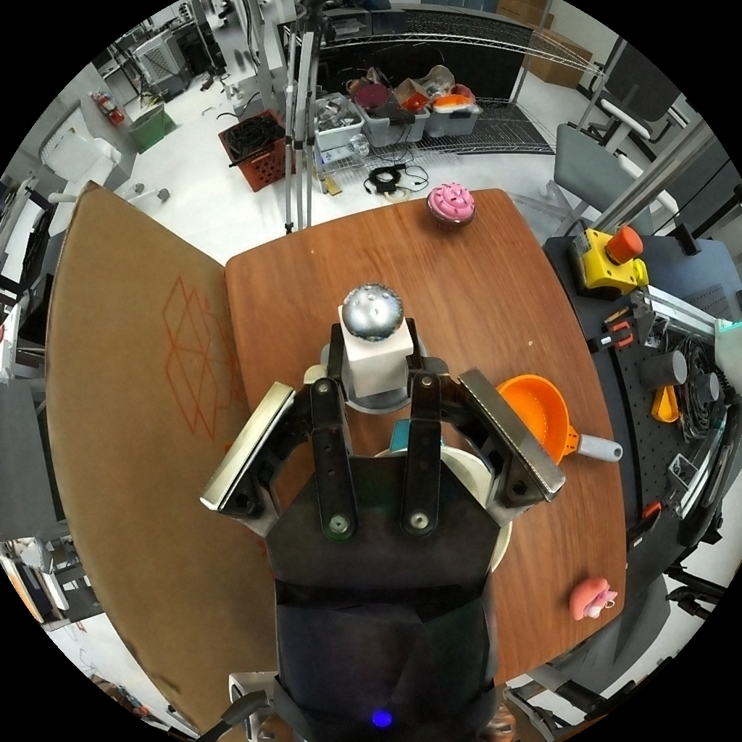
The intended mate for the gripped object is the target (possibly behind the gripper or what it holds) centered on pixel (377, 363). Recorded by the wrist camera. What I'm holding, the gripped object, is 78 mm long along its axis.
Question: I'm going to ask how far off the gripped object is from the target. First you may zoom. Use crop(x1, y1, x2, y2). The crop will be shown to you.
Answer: crop(250, 270, 440, 460)
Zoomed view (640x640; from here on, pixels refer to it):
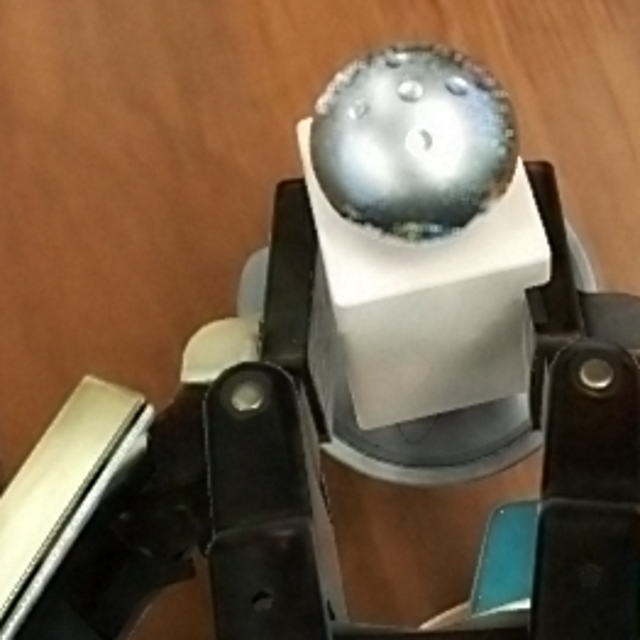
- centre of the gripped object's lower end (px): (431, 323)
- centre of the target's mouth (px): (431, 313)
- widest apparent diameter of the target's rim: 308 px
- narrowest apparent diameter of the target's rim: 296 px
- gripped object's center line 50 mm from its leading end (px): (419, 204)
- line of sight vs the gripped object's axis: 19 degrees
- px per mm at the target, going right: 5.2
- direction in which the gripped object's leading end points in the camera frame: [0.06, 0.31, 0.95]
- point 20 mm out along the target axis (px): (431, 291)

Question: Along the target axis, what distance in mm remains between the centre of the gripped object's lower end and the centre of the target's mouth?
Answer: Hard to tell when looking along the axis: roughly 0 to 9 mm. A look from the side would help.
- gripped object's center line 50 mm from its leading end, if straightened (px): (432, 256)
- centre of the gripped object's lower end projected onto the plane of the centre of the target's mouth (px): (431, 327)

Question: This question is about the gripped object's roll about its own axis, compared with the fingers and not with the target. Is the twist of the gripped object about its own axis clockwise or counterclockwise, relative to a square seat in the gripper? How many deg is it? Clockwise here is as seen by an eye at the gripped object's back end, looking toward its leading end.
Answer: counterclockwise, 10 degrees

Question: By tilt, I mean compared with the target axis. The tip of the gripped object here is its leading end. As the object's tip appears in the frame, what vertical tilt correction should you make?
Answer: Tip tilted up

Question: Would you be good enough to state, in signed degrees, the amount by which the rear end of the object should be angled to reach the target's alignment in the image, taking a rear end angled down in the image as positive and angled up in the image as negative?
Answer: +9°

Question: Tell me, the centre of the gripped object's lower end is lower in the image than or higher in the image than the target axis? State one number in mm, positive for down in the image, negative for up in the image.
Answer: 2.7

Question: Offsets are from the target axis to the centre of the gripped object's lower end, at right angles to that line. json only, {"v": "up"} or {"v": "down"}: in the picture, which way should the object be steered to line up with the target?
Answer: {"v": "up"}

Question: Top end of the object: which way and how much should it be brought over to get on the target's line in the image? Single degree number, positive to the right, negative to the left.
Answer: 2°

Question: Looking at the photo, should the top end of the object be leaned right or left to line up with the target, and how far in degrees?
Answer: Right, 2°
